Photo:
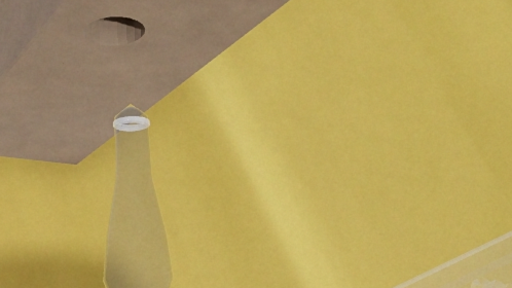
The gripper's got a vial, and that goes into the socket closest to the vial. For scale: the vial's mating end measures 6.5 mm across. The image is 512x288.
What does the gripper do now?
Swing the vial's rear end 4° towards the camera, pivoting on its leading end. Move the vial 2 mm left and 4 mm towards the camera. Then guide it straight in.
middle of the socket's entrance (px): [114, 31]
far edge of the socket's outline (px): [115, 45]
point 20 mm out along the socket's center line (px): [121, 164]
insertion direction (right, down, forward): [-0.06, -0.94, 0.33]
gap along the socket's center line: 10 mm
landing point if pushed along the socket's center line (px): [126, 42]
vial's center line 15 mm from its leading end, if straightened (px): [136, 204]
